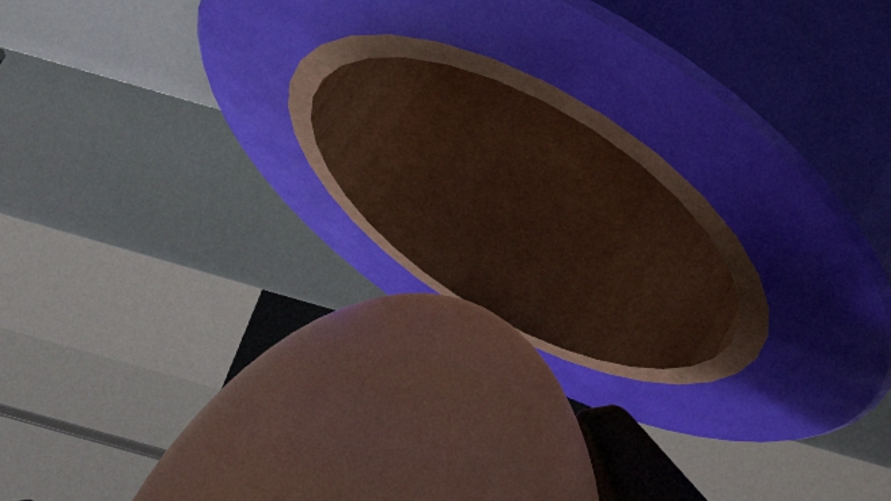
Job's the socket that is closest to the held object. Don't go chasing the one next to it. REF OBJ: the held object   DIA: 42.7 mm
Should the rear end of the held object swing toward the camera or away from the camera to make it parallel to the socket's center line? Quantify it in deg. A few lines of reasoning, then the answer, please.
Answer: If it were straight, the held object would be seen about 69° from end-on
It's seen about 72° from end-on
Its rear end leans 72 - 69 = 3° away from the camera, so its leading end points toward the camera
Answer: toward, 3°

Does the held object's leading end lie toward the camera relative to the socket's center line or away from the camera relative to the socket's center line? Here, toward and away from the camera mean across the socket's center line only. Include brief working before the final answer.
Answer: Leading end at (469, 309), socket at (513, 227)
Gap along the axis ≈ 9.4 mm
Pushed straight in, it lands at (516, 232)
Its miss has a component of 2.8 px away from the camera
Scale that way ≈ 4.43 px/mm
Offset = 2.8 / 4.43 = 0.6 mm
Answer: away
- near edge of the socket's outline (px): (578, 120)
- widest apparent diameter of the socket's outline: 484 px
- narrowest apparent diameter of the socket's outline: 212 px
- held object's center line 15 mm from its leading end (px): (412, 457)
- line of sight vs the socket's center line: 64°
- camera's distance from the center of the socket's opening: 11.9 cm
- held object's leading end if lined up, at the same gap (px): (465, 304)
